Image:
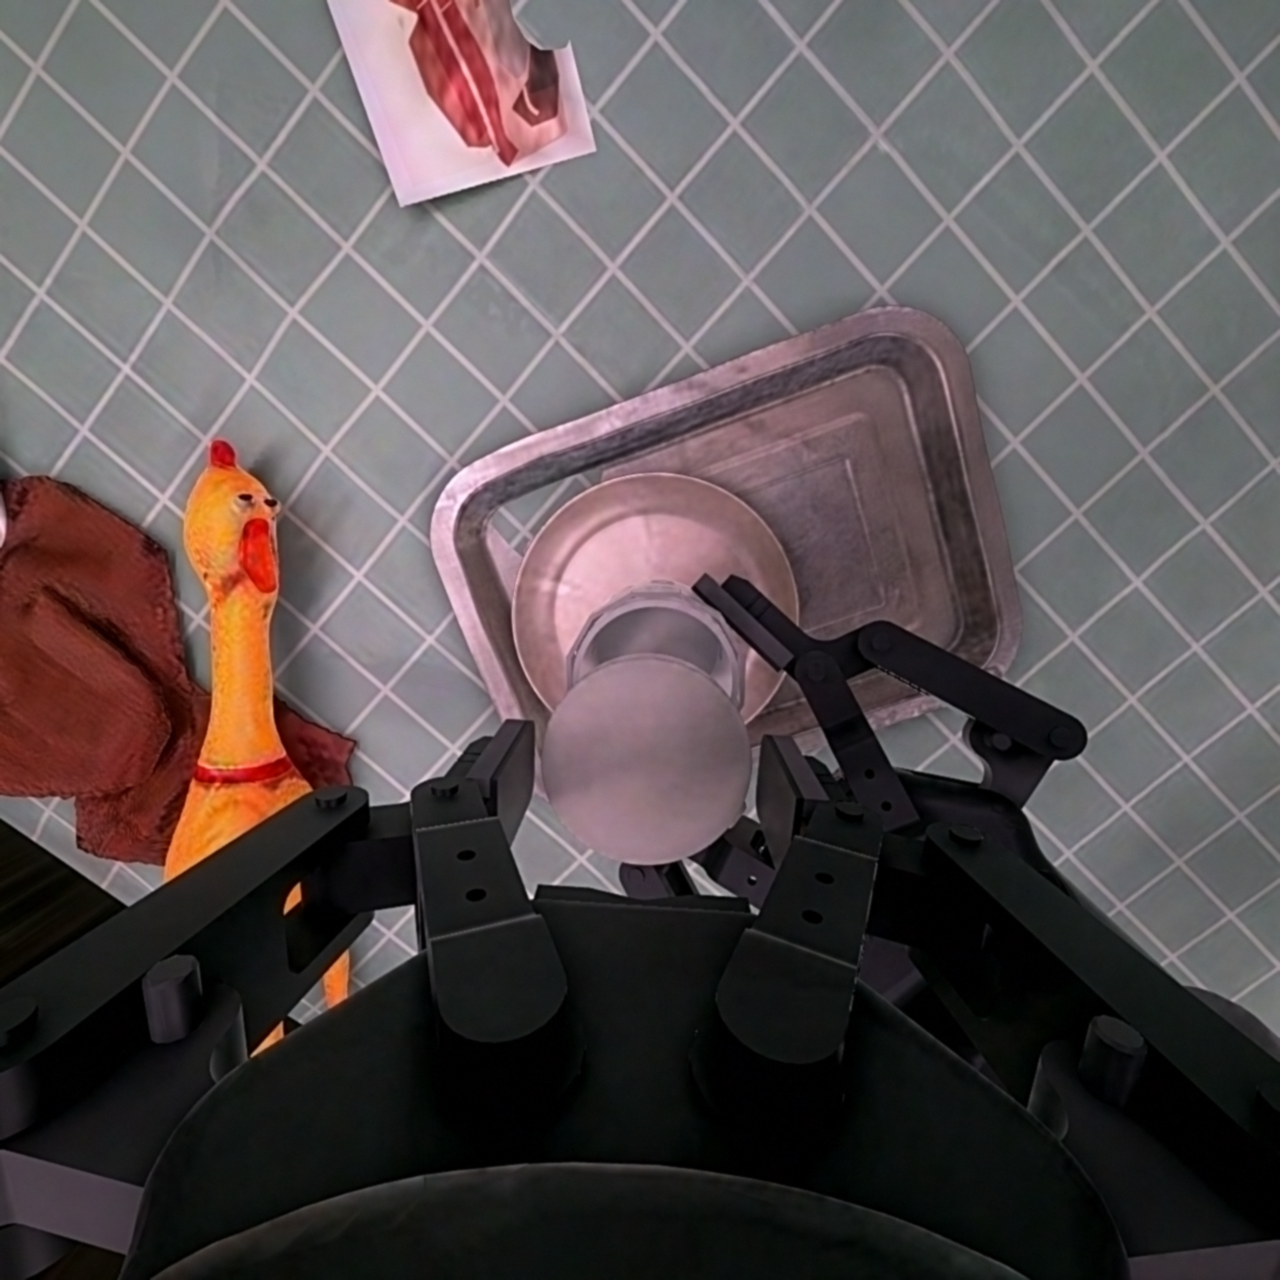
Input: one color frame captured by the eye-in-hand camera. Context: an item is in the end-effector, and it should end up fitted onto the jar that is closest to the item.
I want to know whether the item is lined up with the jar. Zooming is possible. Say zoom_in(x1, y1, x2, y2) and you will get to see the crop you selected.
zoom_in(460, 460, 900, 900)
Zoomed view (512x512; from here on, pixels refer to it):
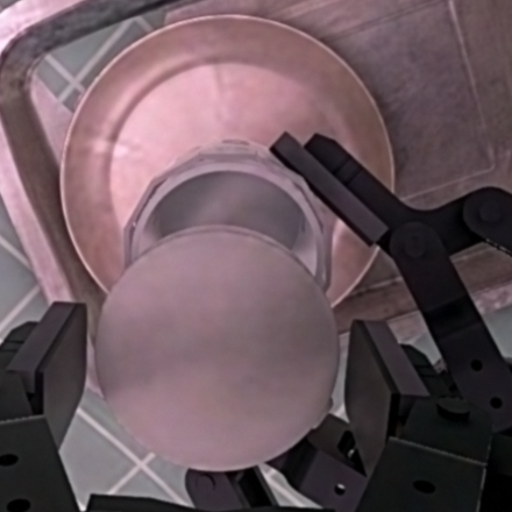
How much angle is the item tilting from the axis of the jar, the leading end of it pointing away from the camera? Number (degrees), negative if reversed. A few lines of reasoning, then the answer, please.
If it were straight, the item would be seen about 23° from end-on
It's seen about 16° from end-on
Its tail end leans 23 - 16 = 7° towards the camera, so its leading end points away from the camera
Final answer: 7
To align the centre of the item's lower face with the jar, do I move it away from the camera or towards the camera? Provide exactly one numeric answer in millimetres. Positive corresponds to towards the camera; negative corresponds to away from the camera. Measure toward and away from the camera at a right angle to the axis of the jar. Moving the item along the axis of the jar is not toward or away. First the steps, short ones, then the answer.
Leading end at (224,343), jar at (227,258)
Gap along the axis ≈ 7.0 mm
Pushed straight on, it lands at (224,332)
Its miss has a component of 73.5 px away from the camera
Scale that way ≈ 3.99 px/mm
Offset = 73.5 / 3.99 = 18.4 mm
Final answer: 18.4
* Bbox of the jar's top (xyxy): [132, 162, 324, 347]
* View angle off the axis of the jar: 16 deg
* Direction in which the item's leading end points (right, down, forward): [0.03, -0.08, 1.00]
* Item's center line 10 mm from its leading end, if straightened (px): (224,362)
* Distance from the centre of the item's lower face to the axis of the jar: 18.4 mm
